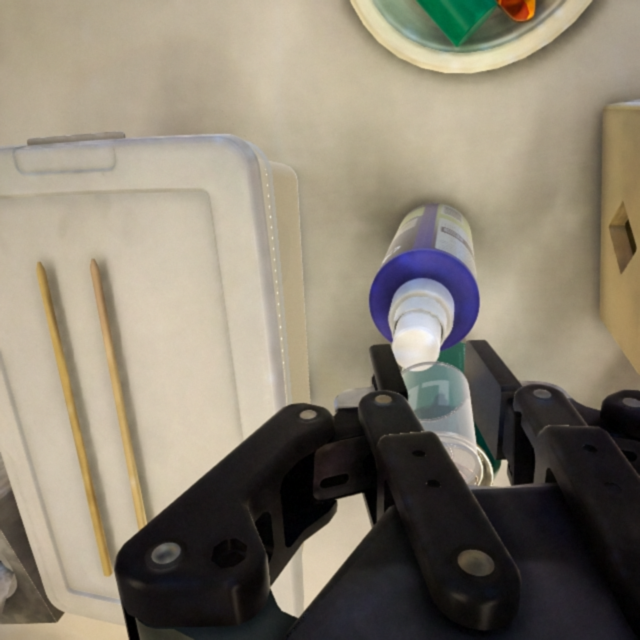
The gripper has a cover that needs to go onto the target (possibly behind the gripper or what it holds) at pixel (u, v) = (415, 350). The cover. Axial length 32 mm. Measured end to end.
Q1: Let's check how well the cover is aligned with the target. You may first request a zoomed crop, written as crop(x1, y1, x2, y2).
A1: crop(320, 310, 510, 500)
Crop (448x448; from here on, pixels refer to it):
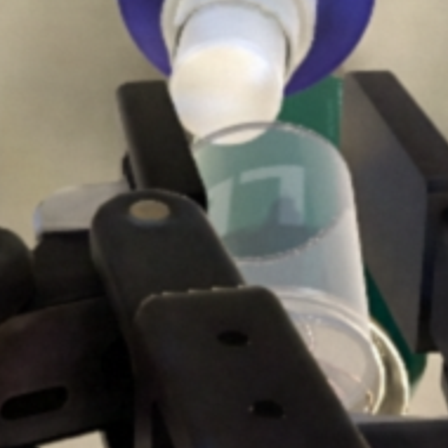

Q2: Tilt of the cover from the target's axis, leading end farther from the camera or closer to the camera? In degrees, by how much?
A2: closer, 11.7°

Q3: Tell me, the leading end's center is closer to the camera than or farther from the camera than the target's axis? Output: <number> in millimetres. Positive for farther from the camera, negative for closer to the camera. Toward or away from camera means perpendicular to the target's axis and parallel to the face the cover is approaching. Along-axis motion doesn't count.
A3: 2.1

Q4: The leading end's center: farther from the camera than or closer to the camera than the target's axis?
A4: farther

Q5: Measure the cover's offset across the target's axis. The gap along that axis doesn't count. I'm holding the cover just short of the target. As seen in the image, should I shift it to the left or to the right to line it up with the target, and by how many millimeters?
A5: To the left, 6.1 mm

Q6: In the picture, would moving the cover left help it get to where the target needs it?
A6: Yes
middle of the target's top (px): [224, 96]
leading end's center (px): [255, 193]
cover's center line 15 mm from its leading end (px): [272, 272]
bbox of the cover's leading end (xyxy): [161, 119, 350, 261]
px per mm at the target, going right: 6.5
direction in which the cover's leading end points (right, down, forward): [0.02, -0.56, 0.83]
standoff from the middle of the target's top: 25.6 mm
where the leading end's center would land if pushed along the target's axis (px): [262, 113]
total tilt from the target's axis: 16.9°
